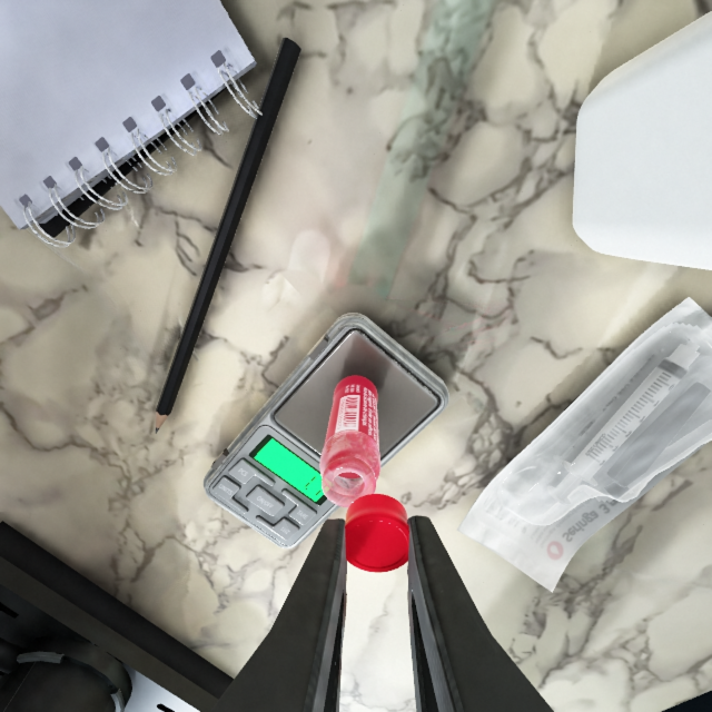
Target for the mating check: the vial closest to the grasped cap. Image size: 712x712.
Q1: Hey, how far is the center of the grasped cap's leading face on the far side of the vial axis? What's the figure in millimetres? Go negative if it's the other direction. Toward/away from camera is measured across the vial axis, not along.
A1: +1.6

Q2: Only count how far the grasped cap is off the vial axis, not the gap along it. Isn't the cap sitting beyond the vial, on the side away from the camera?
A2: Yes

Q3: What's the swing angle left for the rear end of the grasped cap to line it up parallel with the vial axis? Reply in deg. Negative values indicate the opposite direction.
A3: 0

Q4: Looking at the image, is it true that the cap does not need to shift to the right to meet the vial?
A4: Yes

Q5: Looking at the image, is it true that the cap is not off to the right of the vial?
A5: No
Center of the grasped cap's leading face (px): (376, 517)
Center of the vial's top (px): (348, 486)
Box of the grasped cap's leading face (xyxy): [345, 492, 407, 541]
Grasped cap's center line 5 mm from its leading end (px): (376, 532)
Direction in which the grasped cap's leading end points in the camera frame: [0.04, -0.35, 0.94]
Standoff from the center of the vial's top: 9.9 mm
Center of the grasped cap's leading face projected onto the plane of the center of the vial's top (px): (375, 492)
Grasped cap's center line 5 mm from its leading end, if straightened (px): (376, 532)
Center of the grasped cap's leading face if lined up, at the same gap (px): (346, 511)
